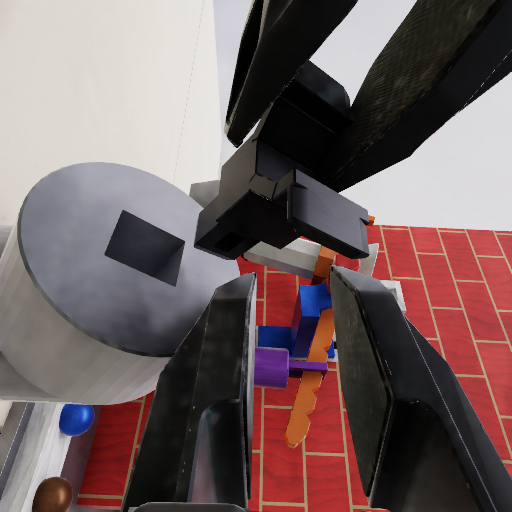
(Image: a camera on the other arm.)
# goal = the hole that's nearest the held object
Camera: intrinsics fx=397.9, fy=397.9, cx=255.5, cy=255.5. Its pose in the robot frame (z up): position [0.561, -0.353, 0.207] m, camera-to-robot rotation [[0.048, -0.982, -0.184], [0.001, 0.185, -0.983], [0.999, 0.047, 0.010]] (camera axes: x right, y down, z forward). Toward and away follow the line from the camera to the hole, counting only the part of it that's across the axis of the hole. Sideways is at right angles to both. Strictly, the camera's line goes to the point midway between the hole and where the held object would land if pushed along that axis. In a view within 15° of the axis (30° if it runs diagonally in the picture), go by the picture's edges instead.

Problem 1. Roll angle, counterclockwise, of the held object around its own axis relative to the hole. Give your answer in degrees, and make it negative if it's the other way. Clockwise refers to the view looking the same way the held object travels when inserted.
+7

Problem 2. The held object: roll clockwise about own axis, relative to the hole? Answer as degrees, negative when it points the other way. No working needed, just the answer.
-7

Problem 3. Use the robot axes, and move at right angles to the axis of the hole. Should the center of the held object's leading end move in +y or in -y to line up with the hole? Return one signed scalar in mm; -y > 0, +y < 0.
-6.2

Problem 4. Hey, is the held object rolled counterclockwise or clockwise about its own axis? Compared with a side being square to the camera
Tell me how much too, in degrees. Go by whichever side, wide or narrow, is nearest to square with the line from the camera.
35° counterclockwise

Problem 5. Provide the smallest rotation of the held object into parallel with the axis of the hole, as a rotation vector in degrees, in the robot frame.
[5, 4, -9]

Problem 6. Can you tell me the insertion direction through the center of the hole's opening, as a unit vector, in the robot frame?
[-0.68, -0.47, -0.56]

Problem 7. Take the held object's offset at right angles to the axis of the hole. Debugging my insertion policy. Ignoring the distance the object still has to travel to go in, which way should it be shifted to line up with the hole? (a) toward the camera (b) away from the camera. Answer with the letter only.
a

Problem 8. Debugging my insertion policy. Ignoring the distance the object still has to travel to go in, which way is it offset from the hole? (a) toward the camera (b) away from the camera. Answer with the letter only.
b

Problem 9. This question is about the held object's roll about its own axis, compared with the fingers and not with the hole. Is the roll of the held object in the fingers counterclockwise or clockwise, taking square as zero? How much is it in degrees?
7° counterclockwise

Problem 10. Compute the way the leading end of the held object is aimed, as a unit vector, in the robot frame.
[-0.55, -0.62, -0.56]

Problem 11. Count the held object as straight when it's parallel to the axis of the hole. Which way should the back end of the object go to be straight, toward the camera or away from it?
Away from the camera, by 11°.

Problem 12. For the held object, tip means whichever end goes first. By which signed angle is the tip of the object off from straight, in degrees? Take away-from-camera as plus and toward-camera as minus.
+11°

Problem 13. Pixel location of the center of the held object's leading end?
(211, 241)

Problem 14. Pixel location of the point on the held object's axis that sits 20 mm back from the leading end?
(255, 204)

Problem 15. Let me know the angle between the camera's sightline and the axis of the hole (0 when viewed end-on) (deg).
45

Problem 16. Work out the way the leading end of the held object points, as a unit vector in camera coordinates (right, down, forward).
[-0.59, 0.40, 0.70]

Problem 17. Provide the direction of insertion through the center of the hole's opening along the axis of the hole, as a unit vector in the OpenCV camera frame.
[-0.60, 0.55, 0.58]

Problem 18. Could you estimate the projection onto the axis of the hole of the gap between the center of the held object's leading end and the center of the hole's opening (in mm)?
10.0

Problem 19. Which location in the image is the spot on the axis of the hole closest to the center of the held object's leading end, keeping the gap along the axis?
(166, 224)

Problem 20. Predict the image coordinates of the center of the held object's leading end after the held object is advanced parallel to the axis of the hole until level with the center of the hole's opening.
(192, 261)

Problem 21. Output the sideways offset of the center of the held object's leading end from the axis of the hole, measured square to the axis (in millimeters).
13.2
